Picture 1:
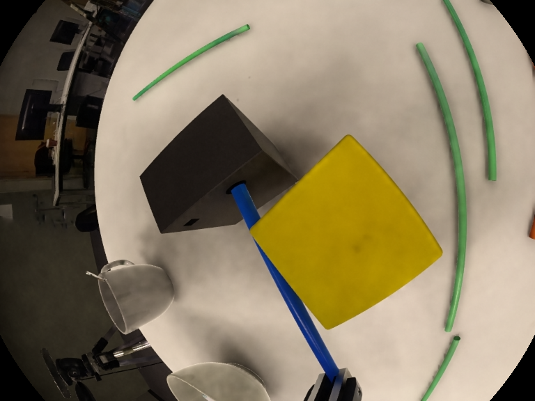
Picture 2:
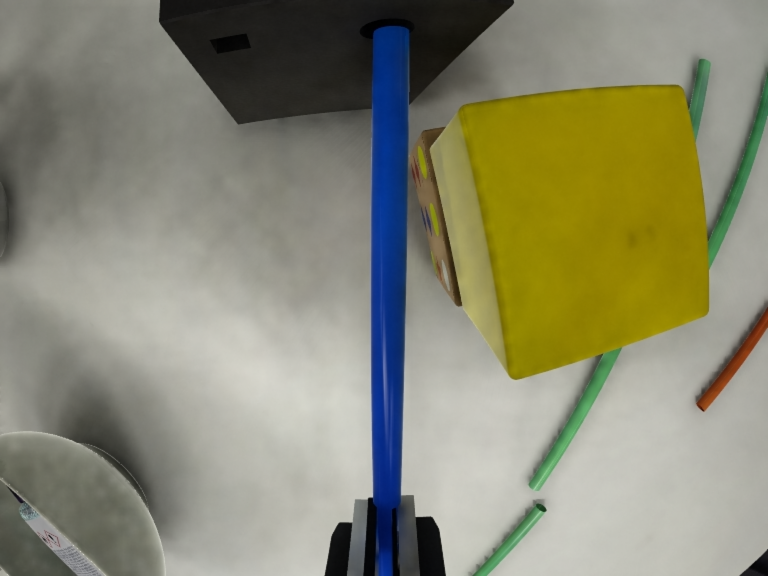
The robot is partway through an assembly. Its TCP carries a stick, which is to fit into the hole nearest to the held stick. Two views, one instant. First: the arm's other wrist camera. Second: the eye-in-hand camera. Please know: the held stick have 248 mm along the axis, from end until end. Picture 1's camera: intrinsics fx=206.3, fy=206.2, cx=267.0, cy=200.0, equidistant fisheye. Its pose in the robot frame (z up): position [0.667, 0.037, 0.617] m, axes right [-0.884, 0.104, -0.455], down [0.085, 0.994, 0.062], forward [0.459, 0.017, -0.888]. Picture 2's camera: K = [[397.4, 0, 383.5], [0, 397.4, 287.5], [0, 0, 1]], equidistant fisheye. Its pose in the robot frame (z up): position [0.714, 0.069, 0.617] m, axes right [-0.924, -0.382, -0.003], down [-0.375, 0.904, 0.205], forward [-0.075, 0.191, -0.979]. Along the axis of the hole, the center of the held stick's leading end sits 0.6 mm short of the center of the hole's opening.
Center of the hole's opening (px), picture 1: (236, 187)
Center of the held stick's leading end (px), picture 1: (237, 187)
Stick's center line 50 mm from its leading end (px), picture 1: (281, 275)
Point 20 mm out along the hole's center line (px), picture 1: (255, 220)
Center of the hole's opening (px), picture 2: (387, 29)
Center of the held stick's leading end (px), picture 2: (391, 31)
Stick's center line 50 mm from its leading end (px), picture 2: (391, 246)
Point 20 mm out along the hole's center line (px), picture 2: (397, 109)
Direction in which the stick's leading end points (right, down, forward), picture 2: [0.00, -0.97, -0.23]
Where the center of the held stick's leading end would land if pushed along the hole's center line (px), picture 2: (391, 29)
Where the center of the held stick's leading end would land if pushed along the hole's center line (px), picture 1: (237, 186)

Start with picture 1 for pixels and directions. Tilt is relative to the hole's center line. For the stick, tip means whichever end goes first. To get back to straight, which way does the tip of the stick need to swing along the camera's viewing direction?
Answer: Away from the camera

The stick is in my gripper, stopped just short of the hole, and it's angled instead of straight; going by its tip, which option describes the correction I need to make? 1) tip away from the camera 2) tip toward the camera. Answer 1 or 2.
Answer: 1

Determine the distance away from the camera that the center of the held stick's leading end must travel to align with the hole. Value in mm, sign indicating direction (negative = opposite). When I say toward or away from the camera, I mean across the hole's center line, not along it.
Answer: 0.4

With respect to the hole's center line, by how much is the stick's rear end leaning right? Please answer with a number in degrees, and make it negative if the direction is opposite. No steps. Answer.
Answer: -5

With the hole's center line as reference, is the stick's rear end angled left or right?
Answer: Left
